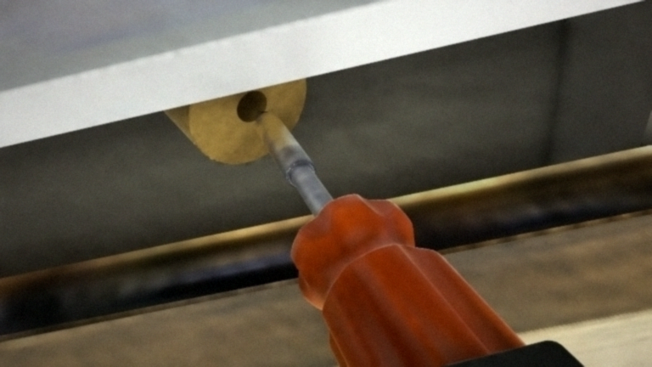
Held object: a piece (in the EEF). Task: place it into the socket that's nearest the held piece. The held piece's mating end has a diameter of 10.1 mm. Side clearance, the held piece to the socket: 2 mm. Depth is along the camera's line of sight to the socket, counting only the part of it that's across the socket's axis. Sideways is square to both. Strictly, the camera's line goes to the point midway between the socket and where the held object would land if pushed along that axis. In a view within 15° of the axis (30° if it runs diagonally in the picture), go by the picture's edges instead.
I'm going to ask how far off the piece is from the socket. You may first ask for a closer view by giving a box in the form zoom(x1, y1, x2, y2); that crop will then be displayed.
zoom(230, 60, 340, 170)
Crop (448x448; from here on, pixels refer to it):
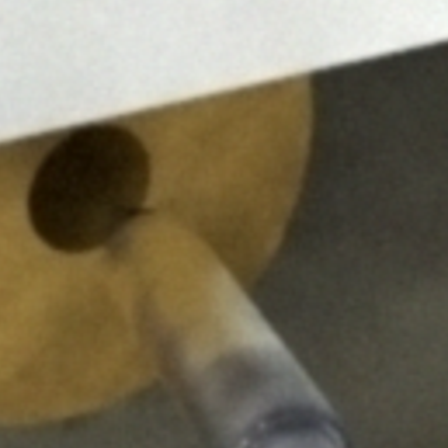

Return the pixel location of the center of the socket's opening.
(90, 189)

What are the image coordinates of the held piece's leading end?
(124, 219)

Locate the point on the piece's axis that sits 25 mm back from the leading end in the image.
(182, 304)

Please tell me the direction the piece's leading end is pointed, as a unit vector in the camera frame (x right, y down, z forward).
[-0.31, -0.41, 0.86]

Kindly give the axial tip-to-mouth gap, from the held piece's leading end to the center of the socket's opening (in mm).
6.1

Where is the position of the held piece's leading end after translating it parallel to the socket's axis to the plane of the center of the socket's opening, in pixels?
(92, 192)

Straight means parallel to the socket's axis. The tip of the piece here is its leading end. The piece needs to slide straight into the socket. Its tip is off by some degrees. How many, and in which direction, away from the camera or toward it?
22 degrees, away from the camera.

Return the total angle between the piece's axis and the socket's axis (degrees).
23
